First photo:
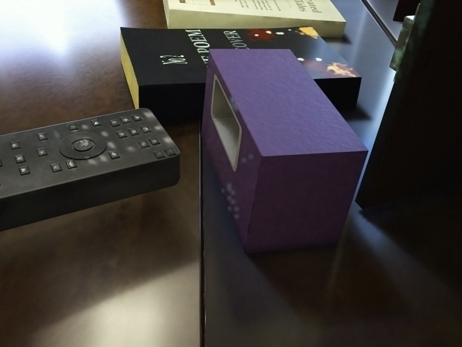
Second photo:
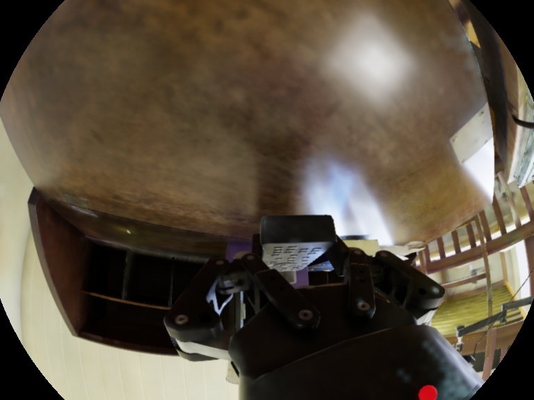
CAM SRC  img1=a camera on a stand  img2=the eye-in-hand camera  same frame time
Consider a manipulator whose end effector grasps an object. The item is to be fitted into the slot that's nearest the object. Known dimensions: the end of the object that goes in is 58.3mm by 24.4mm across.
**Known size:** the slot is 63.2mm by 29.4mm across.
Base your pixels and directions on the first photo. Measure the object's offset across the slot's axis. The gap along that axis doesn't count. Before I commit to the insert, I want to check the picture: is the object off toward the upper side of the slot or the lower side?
It's off toward the lower side in the picture.

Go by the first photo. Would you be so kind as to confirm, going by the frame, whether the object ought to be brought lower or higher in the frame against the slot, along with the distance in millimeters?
Higher, 12.7 mm

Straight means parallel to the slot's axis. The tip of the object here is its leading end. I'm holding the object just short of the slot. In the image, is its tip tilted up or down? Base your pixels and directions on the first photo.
Up

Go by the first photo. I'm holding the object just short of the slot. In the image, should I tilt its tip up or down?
Down

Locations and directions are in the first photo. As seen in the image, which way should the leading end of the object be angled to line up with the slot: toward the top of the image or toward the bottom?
bottom

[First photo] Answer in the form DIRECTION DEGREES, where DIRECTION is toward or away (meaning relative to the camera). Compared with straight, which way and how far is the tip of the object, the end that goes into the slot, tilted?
away 9.4
